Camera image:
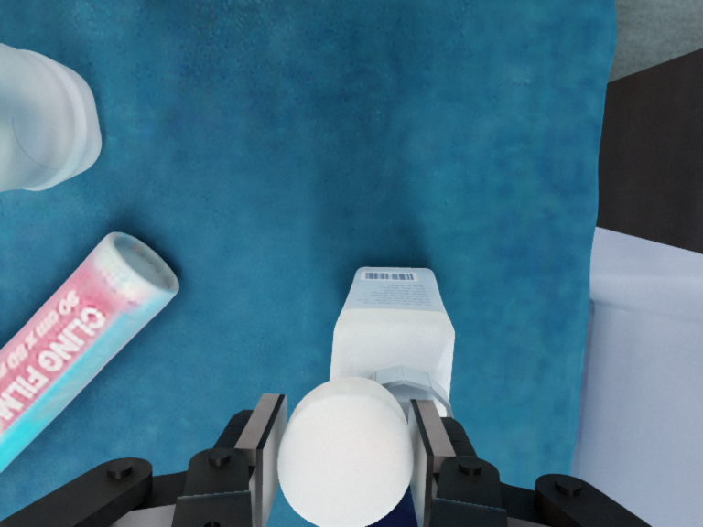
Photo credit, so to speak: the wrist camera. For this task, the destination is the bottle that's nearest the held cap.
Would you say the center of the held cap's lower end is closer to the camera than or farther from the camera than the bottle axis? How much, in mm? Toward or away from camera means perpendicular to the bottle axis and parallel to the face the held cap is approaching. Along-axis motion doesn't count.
closer, 0.7 mm

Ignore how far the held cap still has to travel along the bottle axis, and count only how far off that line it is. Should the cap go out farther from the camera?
Yes

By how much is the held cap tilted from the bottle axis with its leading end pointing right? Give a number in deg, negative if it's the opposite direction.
-1.2

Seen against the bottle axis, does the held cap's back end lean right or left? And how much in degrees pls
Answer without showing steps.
right, 1.2°

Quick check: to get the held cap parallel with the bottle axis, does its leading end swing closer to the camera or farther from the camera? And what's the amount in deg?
closer, 9.9°

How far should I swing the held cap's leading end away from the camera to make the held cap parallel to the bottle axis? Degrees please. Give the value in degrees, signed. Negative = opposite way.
-9.9

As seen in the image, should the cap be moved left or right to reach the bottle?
Right

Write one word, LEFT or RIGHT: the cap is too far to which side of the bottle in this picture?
LEFT
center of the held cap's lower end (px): (347, 439)
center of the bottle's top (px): (401, 431)
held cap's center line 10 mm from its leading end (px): (346, 453)
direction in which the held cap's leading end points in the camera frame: [0.02, -0.01, 1.00]
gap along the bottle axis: 6.2 mm
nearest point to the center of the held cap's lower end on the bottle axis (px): (402, 442)
